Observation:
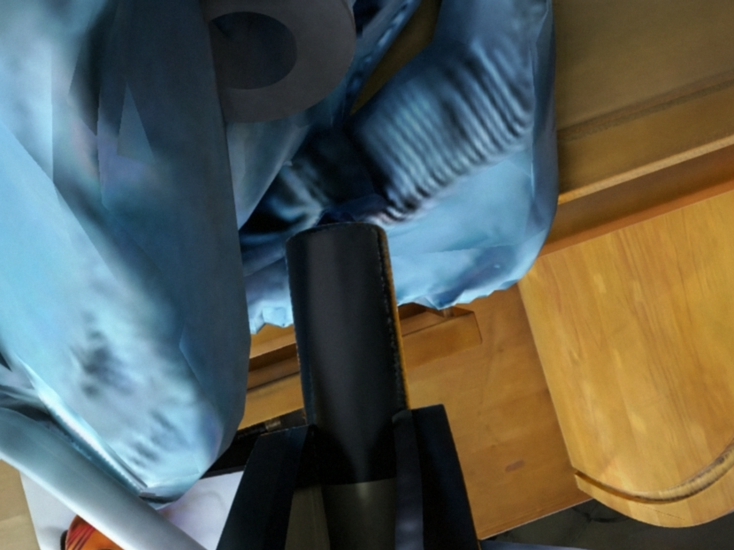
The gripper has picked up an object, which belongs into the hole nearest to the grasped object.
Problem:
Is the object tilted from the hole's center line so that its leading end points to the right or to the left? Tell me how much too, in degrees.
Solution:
1 deg left

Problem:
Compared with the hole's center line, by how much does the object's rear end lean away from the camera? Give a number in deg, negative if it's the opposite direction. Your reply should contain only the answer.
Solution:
12

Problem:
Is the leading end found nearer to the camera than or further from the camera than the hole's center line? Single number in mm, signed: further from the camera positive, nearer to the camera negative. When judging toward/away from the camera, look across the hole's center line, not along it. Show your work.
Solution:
Leading end at [334, 235], hole at [246, 53]
Gap along the axis ≈ 33.0 mm
Pushed straight in, it lands at [309, 35]
Its miss has a component of 12.9 px nearer to the camera
Scale that way ≈ 5.0 px/mm
Offset = 12.9 / 5.0 = 2.6 mm
=> -2.6
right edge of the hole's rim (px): [298, 49]
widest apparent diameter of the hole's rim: 106 px
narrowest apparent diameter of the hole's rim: 78 px
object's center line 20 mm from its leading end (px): [354, 383]
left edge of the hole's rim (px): [193, 58]
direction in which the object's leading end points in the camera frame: [-0.13, -0.99, 0.08]
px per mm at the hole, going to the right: 6.6
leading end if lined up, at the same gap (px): [264, 250]
